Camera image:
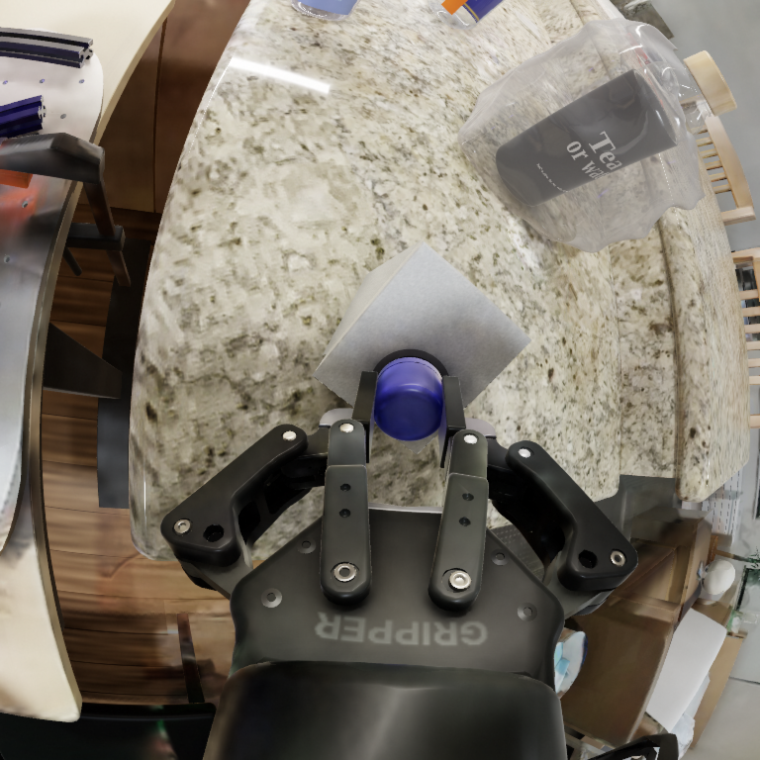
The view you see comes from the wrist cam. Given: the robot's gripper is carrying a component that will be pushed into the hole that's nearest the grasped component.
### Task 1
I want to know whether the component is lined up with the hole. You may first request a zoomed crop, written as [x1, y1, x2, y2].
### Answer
[340, 300, 480, 440]
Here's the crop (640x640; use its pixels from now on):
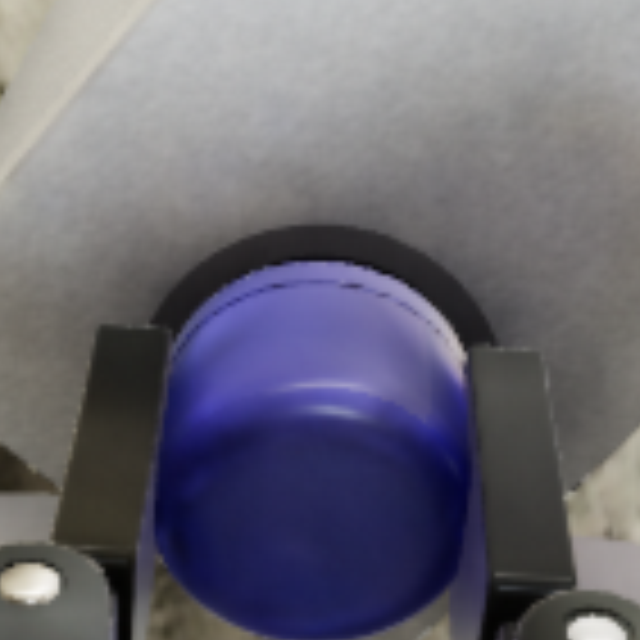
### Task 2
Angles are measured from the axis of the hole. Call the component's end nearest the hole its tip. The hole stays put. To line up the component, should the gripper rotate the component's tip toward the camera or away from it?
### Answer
Rotate the tip 10° away from the camera.
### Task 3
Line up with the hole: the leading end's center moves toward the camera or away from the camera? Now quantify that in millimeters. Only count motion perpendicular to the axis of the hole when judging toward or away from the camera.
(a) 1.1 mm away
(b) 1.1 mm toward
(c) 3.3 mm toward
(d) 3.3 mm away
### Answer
d
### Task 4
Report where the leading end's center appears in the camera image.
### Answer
(317, 394)
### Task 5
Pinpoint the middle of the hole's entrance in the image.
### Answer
(319, 402)
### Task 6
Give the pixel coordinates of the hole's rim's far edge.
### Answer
(315, 538)
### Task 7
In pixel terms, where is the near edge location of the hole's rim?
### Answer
(322, 255)
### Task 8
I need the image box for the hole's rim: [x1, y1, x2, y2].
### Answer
[165, 256, 473, 538]
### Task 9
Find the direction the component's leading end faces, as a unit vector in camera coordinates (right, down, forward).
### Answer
[0.08, -0.52, 0.85]
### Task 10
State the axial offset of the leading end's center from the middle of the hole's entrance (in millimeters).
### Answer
5.9 mm
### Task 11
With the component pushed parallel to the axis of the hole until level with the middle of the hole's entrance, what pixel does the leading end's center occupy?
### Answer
(318, 372)
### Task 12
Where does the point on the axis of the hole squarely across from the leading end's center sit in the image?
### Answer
(318, 424)
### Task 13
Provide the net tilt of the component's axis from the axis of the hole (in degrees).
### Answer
10°
